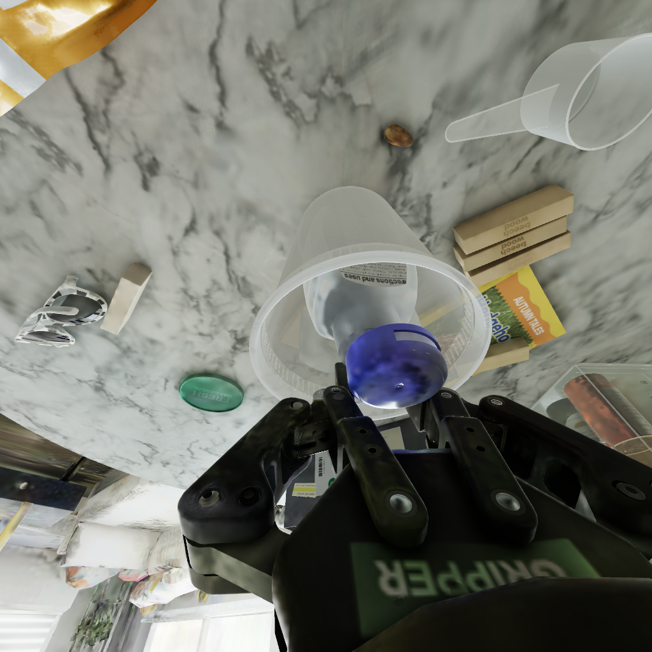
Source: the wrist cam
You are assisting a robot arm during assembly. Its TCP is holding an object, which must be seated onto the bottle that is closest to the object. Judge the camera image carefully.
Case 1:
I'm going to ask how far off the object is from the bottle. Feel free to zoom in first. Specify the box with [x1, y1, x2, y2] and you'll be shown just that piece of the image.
[280, 250, 460, 430]
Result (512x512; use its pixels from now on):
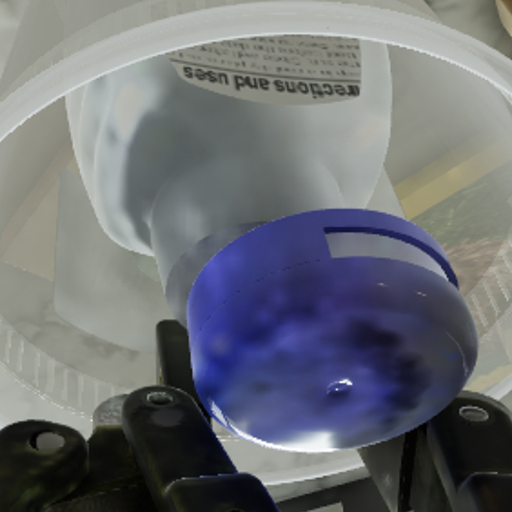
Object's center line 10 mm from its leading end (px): (330,356)
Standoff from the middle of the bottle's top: 7.7 mm
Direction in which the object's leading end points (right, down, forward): [-0.03, -0.68, 0.73]
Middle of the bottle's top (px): (258,288)
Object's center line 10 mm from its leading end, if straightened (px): (330,355)
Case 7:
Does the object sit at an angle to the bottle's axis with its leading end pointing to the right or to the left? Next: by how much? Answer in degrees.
0 degrees
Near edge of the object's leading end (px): (300,211)
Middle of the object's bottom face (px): (317,303)
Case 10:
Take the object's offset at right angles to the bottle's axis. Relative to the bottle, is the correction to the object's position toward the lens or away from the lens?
Away from the lens
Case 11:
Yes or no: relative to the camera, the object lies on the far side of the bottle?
No
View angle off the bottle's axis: 48 degrees
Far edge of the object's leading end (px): (330,377)
